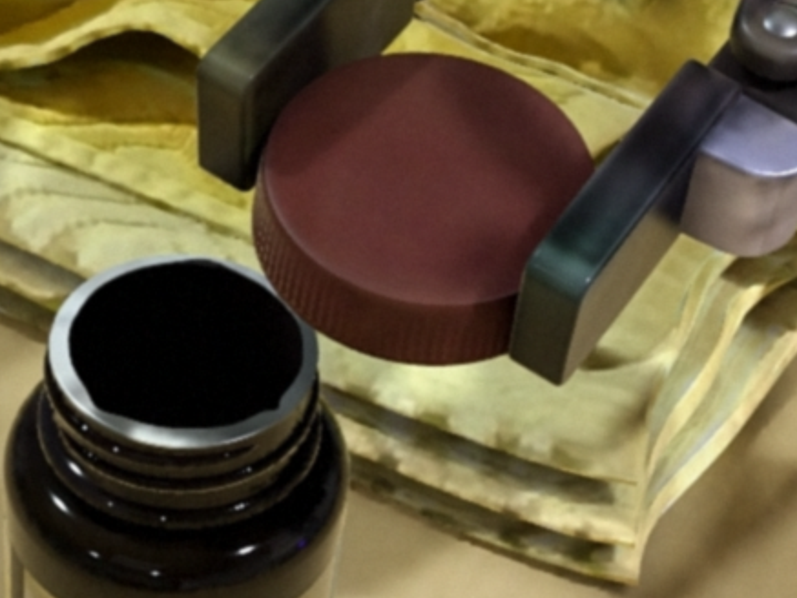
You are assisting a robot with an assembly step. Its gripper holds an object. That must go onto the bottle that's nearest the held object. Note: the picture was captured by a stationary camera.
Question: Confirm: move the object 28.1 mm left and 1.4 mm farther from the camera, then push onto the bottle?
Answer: Not yet. Tilt the object's top 8 deg farther from the camera, pivoting on its lower end. Then make that move, and push it straight on.

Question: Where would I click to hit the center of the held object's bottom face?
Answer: [422, 229]

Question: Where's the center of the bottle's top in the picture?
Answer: [184, 344]

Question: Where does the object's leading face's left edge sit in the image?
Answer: [251, 211]

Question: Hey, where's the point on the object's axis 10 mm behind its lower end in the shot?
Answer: [431, 176]

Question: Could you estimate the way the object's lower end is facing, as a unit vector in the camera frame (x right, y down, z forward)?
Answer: [-0.09, 0.62, 0.78]

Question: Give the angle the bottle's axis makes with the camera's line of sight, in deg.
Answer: 45 deg

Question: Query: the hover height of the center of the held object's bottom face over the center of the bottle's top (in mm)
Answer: 25.6 mm

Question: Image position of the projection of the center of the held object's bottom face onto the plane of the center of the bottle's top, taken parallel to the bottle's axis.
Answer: [399, 375]

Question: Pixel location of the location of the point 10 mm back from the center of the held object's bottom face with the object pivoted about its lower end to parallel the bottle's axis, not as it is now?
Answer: [431, 168]
